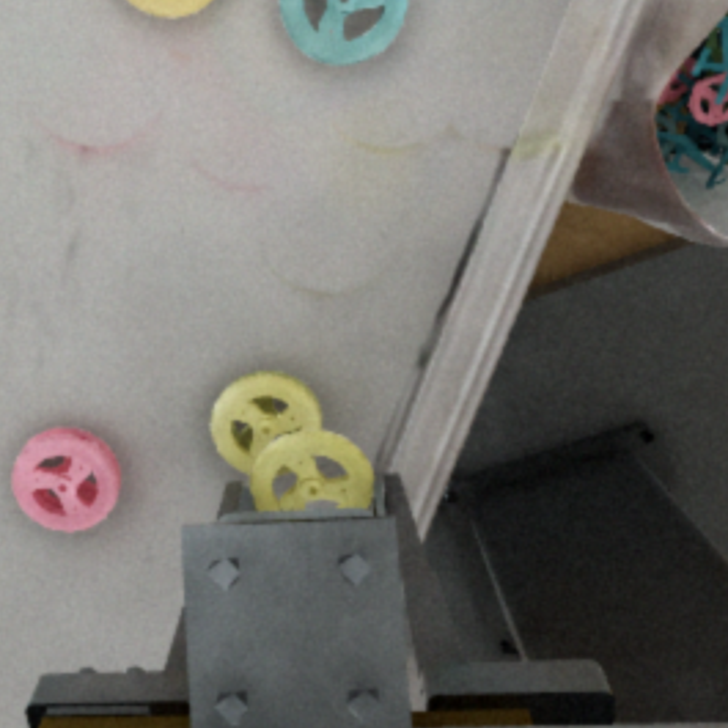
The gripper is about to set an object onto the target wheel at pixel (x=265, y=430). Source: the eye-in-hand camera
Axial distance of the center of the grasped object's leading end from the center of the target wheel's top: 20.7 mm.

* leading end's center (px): (311, 478)
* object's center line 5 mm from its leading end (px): (312, 491)
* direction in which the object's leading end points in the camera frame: [0.03, -0.39, 0.92]
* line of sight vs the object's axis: 36°
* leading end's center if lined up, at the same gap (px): (263, 469)
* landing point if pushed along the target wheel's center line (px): (308, 439)
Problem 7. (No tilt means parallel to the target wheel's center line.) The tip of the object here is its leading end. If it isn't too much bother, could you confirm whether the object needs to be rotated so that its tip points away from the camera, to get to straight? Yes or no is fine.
Yes
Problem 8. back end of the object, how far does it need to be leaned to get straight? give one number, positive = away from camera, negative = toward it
-5°
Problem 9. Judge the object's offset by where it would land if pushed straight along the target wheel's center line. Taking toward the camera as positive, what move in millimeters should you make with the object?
2.5 mm
